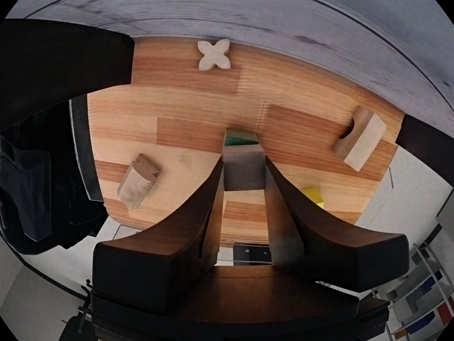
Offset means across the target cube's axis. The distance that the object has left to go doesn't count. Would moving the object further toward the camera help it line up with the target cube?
Yes
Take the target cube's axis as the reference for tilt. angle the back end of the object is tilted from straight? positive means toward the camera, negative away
+12.4°
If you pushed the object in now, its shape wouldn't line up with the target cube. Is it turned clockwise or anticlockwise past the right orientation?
It's turned anticlockwise past it.
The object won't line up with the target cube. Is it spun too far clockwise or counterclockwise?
It's spun 13.5° too far counterclockwise.
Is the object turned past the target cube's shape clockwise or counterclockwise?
counterclockwise
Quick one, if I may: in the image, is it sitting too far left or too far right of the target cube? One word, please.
right
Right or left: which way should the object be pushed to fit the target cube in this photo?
It should be pushed to the left.
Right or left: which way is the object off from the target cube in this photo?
It's off to the right.
